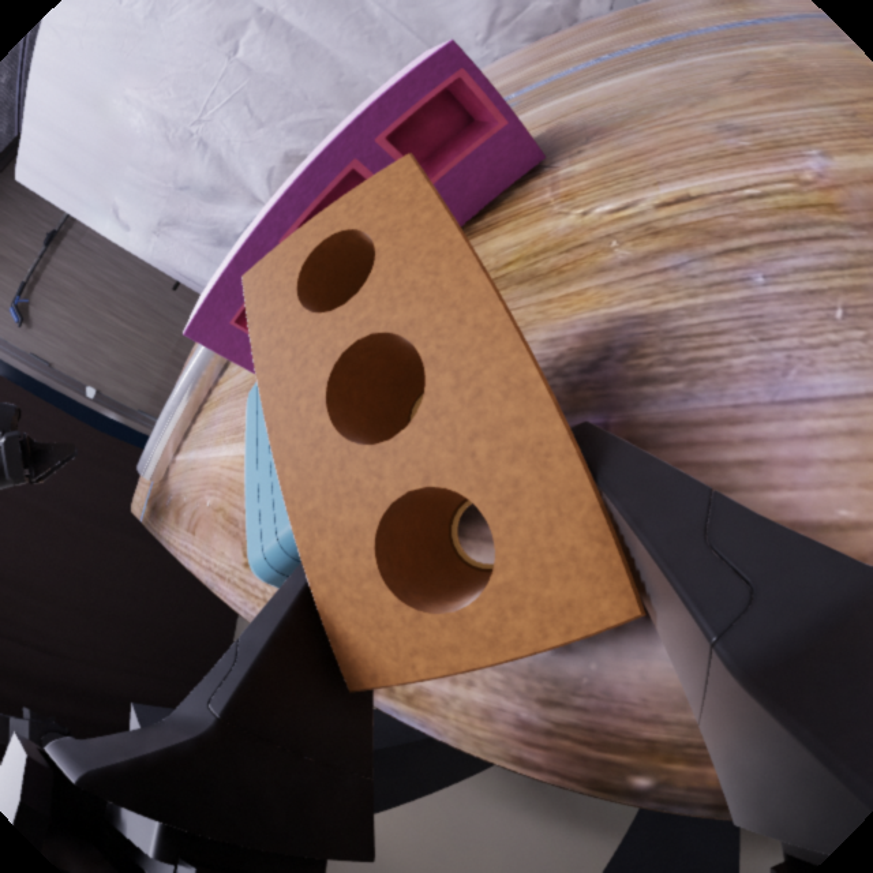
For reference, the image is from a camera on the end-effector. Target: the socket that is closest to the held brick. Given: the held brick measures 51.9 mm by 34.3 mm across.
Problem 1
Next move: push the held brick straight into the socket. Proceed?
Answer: Not yet. Tilt the held brick's rear end 6° left and 23° up in the image, pivoting on its leading end. Roll it 9° counterclockwise, as seen from its rear end. Move the held brick 2 mm right and 25 mm down in the image. Then push it straight in.

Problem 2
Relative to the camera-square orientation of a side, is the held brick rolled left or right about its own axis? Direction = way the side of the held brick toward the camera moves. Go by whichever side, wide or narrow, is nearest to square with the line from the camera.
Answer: left
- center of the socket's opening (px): (342, 222)
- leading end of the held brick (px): (355, 248)
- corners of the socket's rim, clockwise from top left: (353, 167), (398, 208), (334, 273), (287, 239)
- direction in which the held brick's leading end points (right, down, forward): [-0.35, -0.89, 0.28]
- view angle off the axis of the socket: 16°
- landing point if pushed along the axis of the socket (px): (334, 179)
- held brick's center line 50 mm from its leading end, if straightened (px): (386, 348)
